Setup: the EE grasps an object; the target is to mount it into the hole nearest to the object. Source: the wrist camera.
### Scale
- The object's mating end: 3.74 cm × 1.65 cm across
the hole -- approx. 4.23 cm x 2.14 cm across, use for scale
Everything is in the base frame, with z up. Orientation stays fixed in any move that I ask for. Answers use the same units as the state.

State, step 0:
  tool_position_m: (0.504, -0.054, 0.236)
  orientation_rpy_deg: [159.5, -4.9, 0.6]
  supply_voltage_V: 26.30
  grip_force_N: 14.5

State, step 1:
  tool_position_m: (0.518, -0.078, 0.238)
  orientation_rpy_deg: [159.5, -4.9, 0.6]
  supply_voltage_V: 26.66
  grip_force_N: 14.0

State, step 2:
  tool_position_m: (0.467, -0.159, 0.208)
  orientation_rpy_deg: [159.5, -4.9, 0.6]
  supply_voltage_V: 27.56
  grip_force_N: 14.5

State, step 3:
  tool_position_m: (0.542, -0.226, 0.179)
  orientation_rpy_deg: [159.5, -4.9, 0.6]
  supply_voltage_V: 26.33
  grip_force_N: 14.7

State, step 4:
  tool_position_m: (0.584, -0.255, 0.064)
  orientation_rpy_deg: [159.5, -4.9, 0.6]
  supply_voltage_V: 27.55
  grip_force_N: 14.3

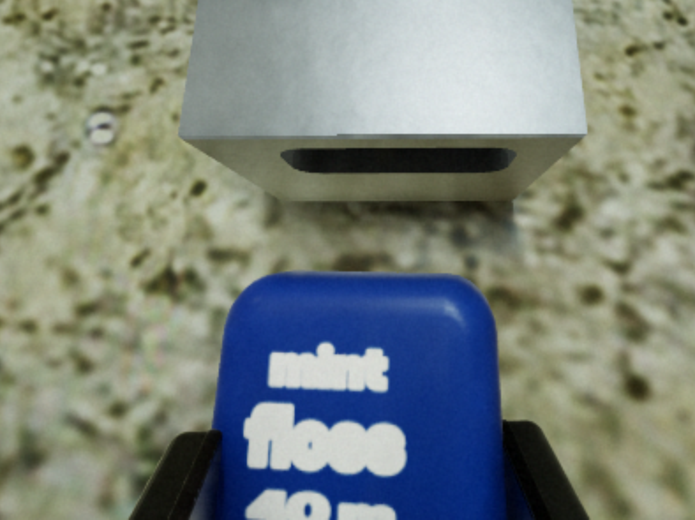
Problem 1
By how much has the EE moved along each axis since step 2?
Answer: (0.117, -0.096, -0.144)
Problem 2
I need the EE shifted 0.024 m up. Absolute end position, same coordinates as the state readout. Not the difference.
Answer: (0.584, -0.255, 0.088)
